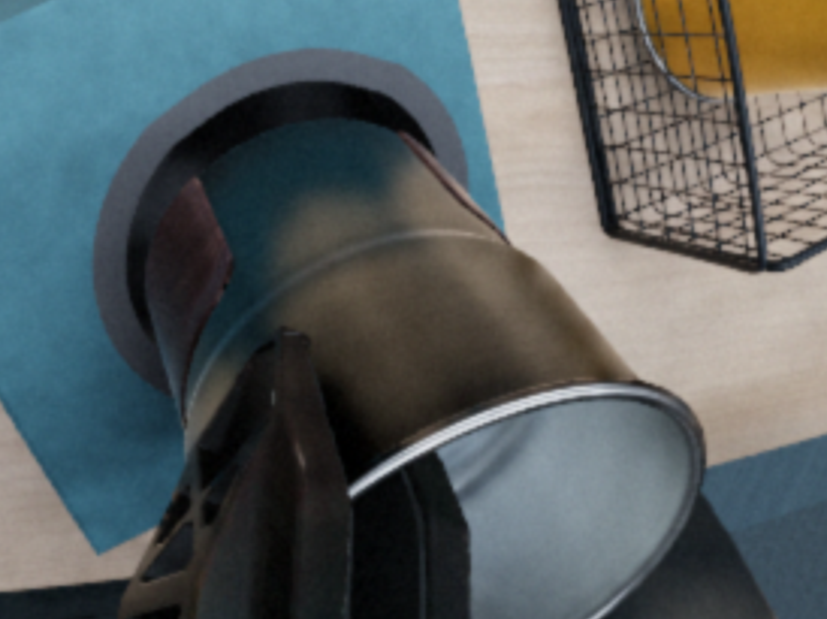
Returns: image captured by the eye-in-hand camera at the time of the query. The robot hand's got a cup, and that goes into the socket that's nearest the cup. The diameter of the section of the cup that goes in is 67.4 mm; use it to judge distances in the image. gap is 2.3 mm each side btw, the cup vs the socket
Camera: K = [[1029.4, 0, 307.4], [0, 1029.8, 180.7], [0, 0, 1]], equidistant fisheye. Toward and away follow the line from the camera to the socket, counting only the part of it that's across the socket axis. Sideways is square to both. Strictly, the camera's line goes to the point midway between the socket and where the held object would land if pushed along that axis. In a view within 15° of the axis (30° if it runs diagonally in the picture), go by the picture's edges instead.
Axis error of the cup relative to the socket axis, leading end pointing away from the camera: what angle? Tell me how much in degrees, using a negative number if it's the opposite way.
-4
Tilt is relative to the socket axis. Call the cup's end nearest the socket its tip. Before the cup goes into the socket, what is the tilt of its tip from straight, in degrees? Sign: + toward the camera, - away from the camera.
+4°
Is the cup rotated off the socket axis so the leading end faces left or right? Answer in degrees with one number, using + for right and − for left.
9
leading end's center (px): (301, 253)
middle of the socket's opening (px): (294, 242)
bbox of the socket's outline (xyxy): [126, 82, 443, 388]
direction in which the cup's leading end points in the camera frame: [-0.33, -0.52, 0.79]
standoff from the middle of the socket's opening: 5.4 mm
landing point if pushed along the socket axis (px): (291, 242)
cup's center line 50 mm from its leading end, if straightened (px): (425, 387)
